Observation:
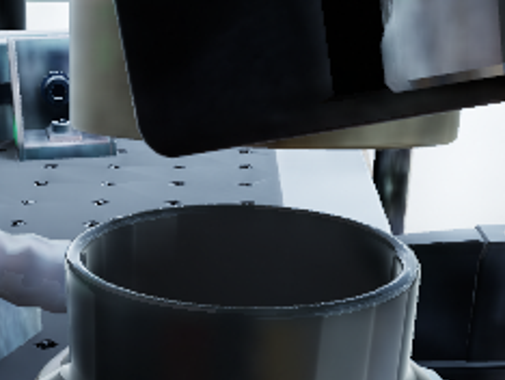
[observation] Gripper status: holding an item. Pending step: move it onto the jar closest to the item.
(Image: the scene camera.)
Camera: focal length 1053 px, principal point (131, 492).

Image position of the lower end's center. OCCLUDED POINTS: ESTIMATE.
(258, 132)
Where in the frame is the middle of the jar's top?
(238, 247)
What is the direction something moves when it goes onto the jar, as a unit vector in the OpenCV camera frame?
[0.02, 0.86, 0.51]
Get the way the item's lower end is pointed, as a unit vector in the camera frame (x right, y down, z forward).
[-0.02, 0.92, 0.39]
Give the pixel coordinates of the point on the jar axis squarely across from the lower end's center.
(241, 142)
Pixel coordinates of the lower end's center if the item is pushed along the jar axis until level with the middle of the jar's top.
(254, 235)
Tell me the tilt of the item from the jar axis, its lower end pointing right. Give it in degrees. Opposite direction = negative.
-2
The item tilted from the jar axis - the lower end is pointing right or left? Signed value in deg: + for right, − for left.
-2
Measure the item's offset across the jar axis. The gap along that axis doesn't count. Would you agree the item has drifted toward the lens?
No
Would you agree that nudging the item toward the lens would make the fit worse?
No
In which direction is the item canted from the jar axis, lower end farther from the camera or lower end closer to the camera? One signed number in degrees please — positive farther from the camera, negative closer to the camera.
-8
